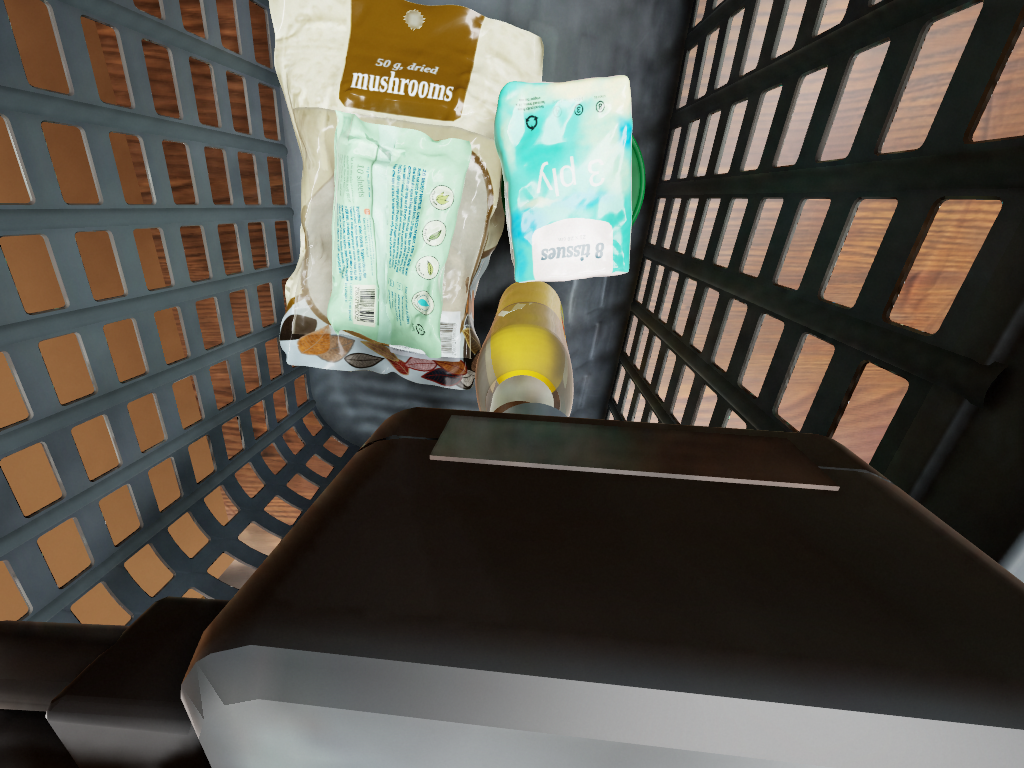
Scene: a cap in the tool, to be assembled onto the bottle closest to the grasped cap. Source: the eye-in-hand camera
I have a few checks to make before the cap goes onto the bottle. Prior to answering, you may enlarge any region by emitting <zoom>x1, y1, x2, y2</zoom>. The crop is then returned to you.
<zoom>450, 370, 620, 540</zoom>
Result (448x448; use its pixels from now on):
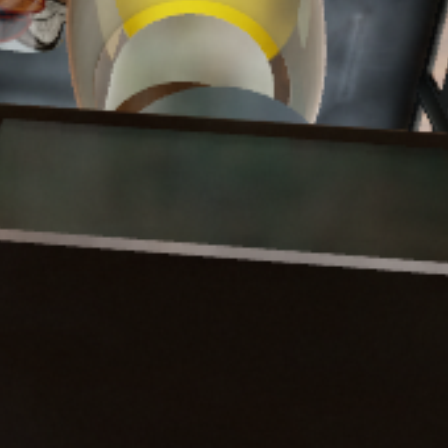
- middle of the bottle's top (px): [184, 164]
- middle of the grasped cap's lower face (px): [218, 192]
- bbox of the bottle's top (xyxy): [94, 83, 274, 240]
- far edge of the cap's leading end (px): [210, 289]
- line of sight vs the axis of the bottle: 30°
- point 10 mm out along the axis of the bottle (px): [180, 201]
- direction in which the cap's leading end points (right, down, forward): [0.06, -0.40, 0.91]
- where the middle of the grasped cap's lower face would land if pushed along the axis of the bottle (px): [220, 152]
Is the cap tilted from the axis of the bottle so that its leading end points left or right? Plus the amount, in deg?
1° left
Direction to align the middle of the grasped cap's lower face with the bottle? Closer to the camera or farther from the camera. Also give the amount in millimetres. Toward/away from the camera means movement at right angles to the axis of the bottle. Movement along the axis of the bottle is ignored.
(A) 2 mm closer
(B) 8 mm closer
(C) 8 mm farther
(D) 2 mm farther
D
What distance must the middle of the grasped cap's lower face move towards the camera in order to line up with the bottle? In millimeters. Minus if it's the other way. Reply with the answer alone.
-2
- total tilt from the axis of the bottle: 1°
